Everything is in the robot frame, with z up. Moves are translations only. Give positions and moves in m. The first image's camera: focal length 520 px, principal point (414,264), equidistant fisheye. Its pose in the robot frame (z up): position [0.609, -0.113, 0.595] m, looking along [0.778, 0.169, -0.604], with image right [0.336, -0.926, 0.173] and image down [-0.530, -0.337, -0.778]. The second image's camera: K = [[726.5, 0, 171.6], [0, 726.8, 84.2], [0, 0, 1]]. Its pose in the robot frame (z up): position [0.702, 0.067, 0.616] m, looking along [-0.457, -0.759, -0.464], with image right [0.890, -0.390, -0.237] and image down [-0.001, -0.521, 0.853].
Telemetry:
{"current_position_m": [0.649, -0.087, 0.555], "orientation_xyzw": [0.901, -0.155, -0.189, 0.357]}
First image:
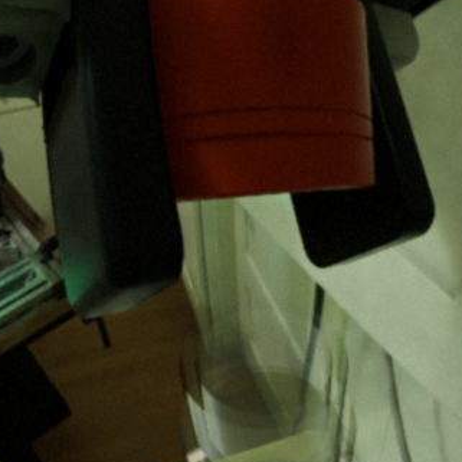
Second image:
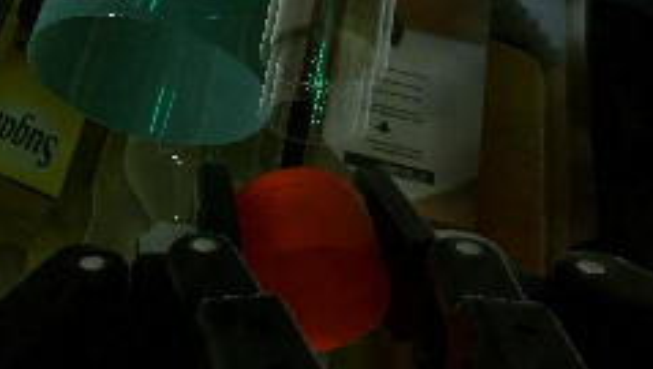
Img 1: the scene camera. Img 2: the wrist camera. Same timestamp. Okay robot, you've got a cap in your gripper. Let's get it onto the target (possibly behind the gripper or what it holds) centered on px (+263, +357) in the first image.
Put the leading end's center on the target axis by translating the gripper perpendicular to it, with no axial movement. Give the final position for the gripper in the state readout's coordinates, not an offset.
[0.648, -0.090, 0.555]
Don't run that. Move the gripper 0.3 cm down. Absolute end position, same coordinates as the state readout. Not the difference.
[0.649, -0.087, 0.552]
